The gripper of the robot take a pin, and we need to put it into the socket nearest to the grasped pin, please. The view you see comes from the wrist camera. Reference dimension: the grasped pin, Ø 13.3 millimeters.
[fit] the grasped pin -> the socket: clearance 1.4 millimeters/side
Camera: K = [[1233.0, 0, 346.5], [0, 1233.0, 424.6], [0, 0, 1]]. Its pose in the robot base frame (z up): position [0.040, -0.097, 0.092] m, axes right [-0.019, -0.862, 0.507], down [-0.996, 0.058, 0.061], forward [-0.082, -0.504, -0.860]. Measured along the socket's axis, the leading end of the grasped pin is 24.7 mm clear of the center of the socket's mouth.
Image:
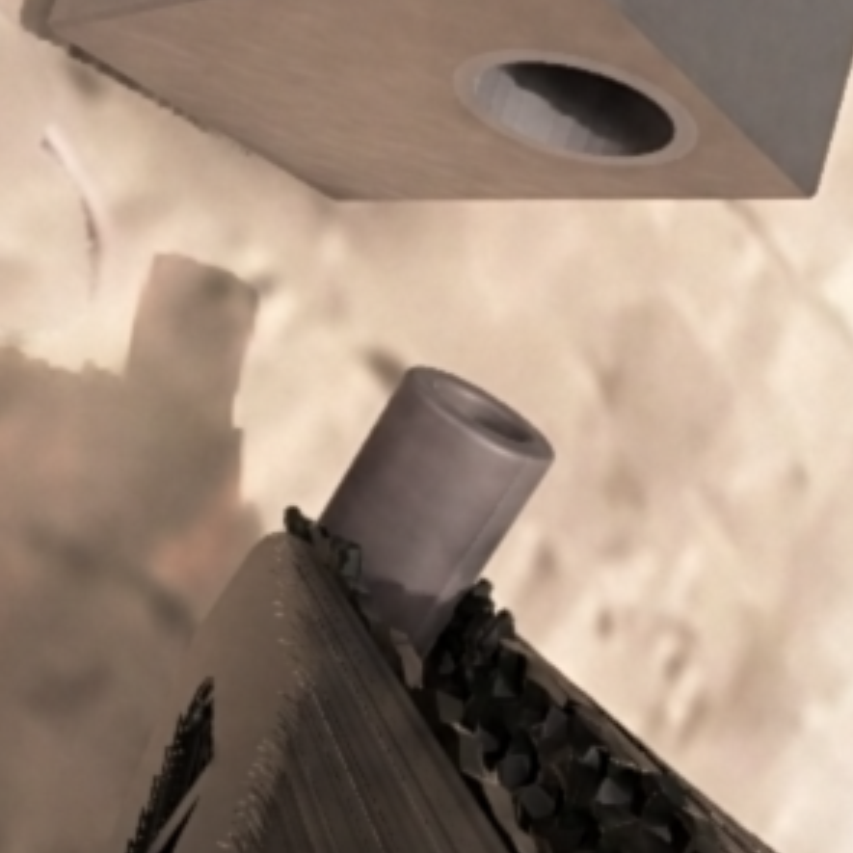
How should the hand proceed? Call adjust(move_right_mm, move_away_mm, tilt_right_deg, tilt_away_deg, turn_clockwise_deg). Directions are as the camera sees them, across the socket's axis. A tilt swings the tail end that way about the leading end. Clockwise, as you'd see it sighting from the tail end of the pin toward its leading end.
adjust(0.0, -0.5, 15, -23, 0)

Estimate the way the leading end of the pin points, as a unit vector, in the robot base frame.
[0.83, -0.32, 0.45]

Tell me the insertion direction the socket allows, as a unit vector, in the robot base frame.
[0.93, -0.36, 0.00]

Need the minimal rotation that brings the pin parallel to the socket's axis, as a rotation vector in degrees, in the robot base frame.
[10, 25, -1]
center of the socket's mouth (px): [572, 112]
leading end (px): [483, 410]
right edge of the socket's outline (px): [673, 139]
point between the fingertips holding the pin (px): [335, 611]
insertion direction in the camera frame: [0.30, -0.95, 0.11]
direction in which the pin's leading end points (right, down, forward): [0.48, -0.82, -0.30]
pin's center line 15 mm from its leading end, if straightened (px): [427, 597]
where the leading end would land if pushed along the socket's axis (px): [572, 114]
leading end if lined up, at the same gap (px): [483, 409]
